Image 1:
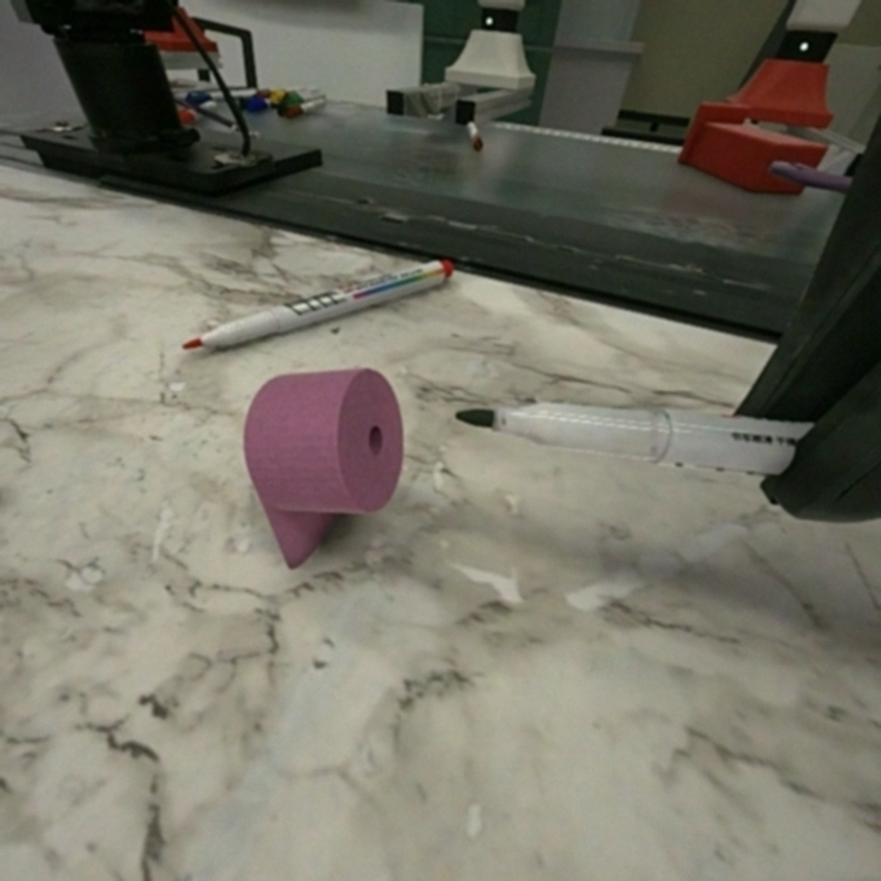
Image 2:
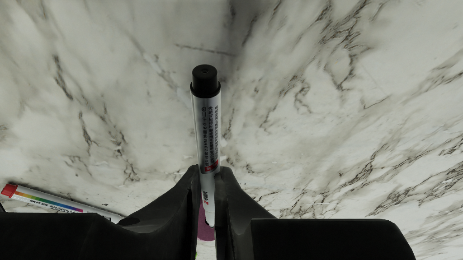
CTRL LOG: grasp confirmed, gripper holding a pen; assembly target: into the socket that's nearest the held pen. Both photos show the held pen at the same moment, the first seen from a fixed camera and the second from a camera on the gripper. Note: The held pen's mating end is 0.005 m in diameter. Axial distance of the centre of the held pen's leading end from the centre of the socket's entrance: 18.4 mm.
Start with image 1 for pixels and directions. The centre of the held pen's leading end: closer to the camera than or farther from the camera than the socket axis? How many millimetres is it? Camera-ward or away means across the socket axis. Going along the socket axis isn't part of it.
4.8 mm closer

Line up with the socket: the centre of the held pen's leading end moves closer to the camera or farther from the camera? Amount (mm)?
4.8 mm farther

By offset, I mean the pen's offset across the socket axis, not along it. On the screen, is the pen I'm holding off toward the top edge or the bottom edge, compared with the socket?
top

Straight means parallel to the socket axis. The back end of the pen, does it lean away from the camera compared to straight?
Yes

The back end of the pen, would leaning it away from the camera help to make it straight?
No

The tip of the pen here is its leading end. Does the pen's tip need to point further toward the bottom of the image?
Yes

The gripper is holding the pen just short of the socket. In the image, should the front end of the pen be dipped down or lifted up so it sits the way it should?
down
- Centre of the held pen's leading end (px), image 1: (454, 415)
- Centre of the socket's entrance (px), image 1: (376, 440)
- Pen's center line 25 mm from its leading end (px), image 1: (592, 429)
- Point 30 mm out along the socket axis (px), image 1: (522, 437)
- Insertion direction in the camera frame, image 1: [-0.95, 0.02, 0.31]
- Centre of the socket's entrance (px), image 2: (208, 220)
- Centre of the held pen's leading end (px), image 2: (212, 227)
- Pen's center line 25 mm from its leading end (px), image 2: (211, 212)
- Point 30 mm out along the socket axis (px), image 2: (213, 216)
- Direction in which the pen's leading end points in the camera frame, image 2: [-0.03, 0.66, 0.75]
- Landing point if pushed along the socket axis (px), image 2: (209, 229)
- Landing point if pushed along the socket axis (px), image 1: (364, 418)

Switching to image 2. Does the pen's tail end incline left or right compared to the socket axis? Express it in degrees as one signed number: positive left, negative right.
8

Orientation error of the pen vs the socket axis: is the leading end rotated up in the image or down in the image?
Down
